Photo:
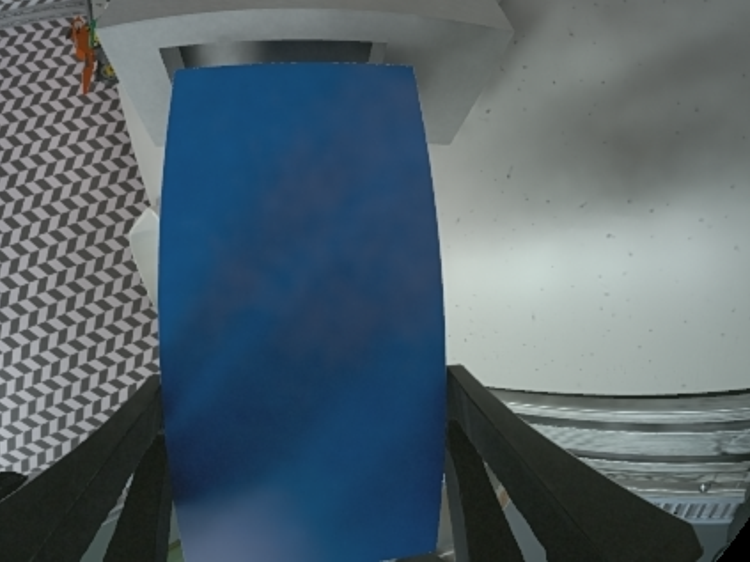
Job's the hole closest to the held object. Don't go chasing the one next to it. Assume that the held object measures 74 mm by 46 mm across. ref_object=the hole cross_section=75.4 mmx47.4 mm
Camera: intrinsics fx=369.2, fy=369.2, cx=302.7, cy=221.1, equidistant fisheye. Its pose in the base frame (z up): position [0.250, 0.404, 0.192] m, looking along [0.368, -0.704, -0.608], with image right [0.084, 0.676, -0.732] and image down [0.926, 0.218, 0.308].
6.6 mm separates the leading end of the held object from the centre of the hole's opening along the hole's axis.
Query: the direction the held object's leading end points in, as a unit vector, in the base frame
[-0.83, -0.38, -0.40]

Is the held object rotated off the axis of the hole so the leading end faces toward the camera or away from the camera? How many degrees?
10 degrees toward

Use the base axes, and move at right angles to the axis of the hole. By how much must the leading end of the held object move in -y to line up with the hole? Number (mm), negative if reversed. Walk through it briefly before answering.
Move right ≈ -7.3 mm, along [0.10, 0.64, -0.76]
Move away from the camera ≈ 1.1 mm, along [0.69, -0.60, -0.40]
y: -7.3 × 0.64 + 1.1 × -0.6 = -5.3 mm
Final answer: 5.3

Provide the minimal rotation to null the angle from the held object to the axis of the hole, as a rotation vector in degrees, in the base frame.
[0, -7, 7]

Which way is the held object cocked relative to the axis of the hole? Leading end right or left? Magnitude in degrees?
1 degree left

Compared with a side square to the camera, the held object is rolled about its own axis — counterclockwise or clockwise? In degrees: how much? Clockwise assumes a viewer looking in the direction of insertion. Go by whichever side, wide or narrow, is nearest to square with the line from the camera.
1 degree clockwise

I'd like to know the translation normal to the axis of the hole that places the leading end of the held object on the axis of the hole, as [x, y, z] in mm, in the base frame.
[0.0, -5.3, 5.1]
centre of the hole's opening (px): (274, 89)
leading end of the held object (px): (293, 100)
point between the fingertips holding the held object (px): (306, 390)
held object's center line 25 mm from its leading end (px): (295, 165)
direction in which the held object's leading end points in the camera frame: [-0.03, -0.98, 0.21]
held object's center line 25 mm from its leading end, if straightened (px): (294, 159)
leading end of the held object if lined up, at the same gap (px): (273, 102)
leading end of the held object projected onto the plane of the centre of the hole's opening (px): (293, 87)
